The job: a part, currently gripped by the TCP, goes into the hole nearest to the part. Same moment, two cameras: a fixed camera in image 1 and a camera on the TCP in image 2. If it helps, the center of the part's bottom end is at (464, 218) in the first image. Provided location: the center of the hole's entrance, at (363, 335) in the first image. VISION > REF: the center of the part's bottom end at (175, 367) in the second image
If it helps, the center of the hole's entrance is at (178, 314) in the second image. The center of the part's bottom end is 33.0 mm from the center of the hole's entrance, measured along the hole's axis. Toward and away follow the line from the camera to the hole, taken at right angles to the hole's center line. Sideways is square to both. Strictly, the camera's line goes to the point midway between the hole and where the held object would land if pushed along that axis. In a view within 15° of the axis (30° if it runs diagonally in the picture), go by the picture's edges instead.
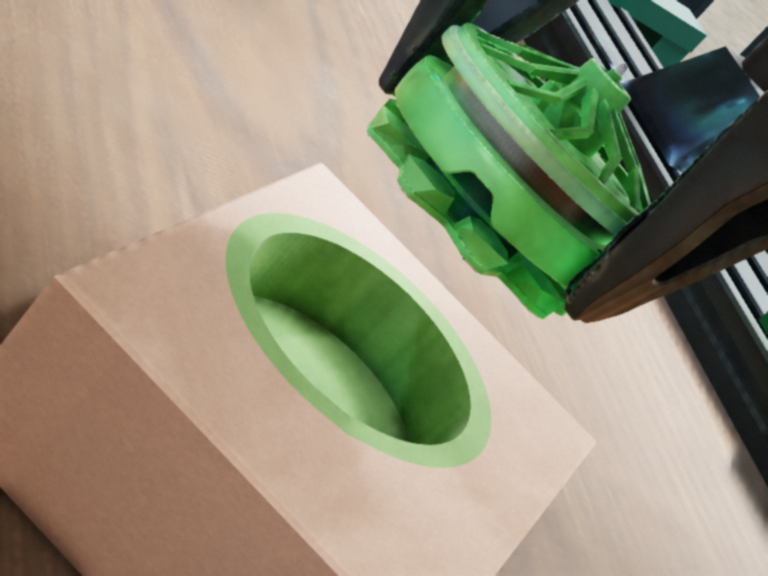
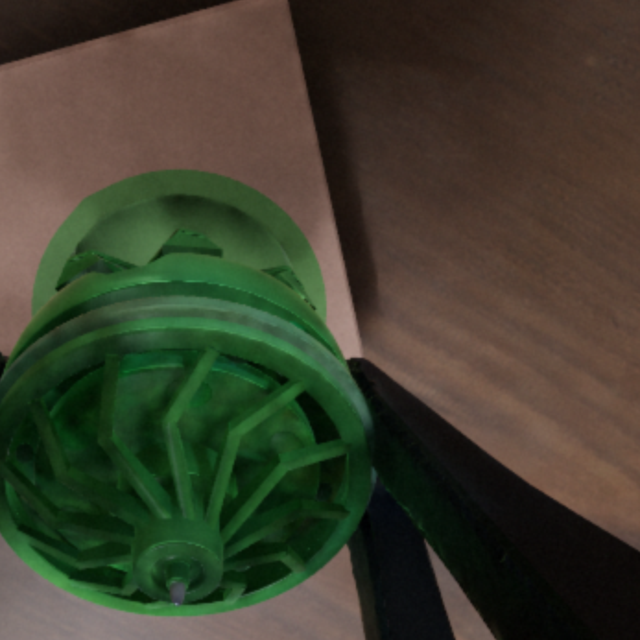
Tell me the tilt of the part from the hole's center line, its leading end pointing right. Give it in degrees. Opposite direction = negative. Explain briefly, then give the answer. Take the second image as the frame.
Leading end at (175, 367)
30 mm back along its center line: (176, 531)
If it were straight, that would be at (173, 488)
The difference has a component of 2.9 px right
At about 8.75 px/mm, that's 2.9 / 8.75 = 0.3 mm
Its rear end leans asin(0.3 / 30) = 1° that way, so its leading end points left
Final answer: -1

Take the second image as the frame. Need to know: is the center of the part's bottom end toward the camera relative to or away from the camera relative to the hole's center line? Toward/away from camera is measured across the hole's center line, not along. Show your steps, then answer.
The second image: leading end at (175, 367), hole at (178, 314)
The first image: leading end at (464, 218), hole at (363, 335)
Let g be the gap along the axis, d the offset away from the second image's camera, and s the offset to the right in the second image
s ≈ -0.4 mm
In the second image it looks 8.4 mm out along the axis: 0.37 g + 0.93 d = 8.4
In the first image it looks 27.2 mm out along the axis: 0.88 g + 0.44 d + 0.17 s = 27.2
Solving: g = 33.0 mm, d = -4.1 mm
Final answer: toward

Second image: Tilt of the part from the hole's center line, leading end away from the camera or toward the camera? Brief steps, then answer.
Leading end at (175, 367)
30 mm back along its center line: (176, 531)
If it were straight, that would be at (173, 488)
The difference has a component of 46.0 px away from the camera
At about 7.66 px/mm, that's 46.0 / 7.66 = 6.0 mm
Its rear end leans asin(6.0 / 30) = 12° that way, so its leading end points toward the camera
Final answer: toward
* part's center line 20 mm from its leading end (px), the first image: (547, 140)
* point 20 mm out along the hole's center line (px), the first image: (429, 264)
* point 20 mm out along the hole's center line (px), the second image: (177, 355)
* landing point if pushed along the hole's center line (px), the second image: (176, 296)
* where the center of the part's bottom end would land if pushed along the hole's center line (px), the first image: (352, 338)
